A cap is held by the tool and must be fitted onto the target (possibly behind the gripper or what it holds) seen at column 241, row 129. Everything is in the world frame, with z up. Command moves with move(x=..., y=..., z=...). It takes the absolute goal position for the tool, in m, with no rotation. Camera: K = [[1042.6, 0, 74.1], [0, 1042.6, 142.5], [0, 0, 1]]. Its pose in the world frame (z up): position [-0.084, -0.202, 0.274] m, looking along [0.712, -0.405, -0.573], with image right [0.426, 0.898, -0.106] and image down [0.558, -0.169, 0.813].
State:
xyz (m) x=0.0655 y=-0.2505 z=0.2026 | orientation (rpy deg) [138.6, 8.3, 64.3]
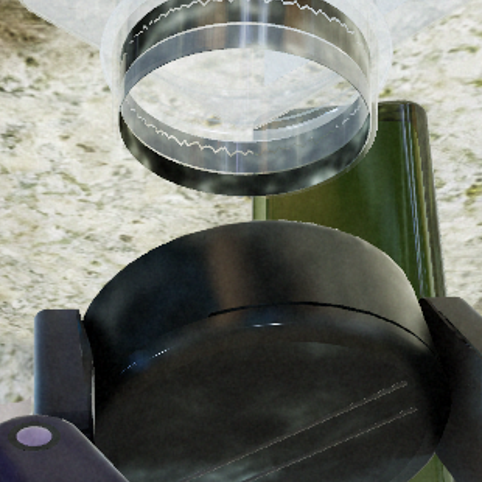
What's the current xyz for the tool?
x=0.0655 y=-0.2505 z=0.2026
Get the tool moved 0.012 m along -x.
move(x=0.0535, y=-0.2505, z=0.2026)
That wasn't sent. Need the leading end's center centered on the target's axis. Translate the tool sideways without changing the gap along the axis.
move(x=0.0654, y=-0.2517, z=0.2026)
